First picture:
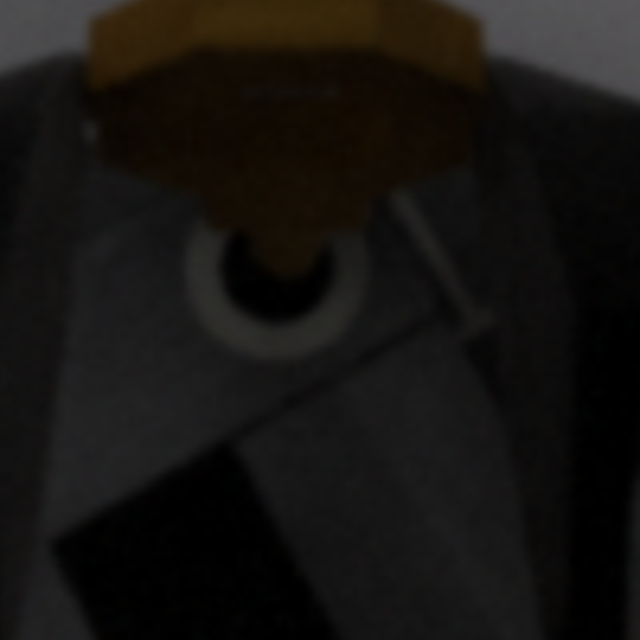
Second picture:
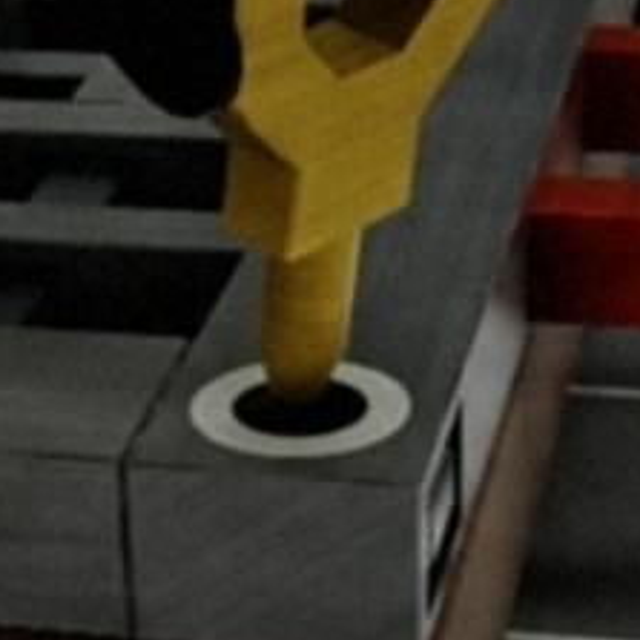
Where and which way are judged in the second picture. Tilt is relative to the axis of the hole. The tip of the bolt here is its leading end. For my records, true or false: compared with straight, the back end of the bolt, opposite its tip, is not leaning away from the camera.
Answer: True
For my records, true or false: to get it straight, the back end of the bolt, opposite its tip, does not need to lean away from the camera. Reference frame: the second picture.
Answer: False
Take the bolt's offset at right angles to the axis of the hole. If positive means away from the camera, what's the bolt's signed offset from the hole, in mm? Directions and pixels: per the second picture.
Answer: -1 mm
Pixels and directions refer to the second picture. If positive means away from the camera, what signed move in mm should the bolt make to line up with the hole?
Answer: +1 mm
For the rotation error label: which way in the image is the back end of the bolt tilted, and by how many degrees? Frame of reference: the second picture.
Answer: Right, 6°
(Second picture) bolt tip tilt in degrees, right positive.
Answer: -6
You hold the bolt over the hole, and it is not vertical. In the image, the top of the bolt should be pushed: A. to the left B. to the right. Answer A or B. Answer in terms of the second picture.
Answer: A
